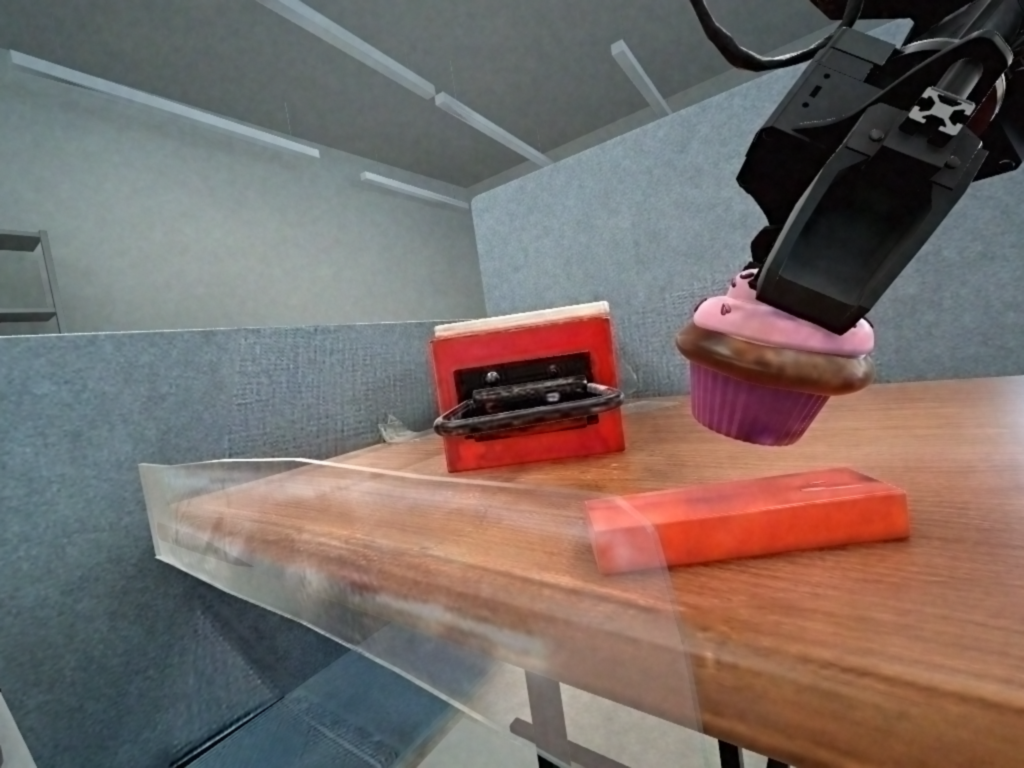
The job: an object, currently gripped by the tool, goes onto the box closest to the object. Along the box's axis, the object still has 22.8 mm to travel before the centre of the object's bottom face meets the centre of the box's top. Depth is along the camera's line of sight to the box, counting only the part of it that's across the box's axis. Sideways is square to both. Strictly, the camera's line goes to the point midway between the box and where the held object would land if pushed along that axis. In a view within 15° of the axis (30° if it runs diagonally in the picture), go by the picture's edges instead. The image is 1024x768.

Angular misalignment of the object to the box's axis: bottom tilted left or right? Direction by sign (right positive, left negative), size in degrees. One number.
-19
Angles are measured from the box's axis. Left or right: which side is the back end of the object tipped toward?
Right
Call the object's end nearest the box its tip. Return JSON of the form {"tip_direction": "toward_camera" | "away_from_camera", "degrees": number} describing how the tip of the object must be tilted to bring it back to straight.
{"tip_direction": "toward_camera", "degrees": 8}
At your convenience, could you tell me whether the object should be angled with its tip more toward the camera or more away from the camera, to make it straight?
Toward
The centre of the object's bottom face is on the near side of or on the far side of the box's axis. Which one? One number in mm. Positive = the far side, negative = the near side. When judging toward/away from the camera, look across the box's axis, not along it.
-2.0
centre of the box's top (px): (729, 495)
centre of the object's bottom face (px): (742, 426)
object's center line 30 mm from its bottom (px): (769, 332)
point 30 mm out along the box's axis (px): (718, 404)
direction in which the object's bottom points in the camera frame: [-0.11, 0.95, 0.31]
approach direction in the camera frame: [0.14, 0.99, 0.07]
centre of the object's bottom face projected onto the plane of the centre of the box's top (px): (750, 497)
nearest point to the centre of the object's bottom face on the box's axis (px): (720, 426)
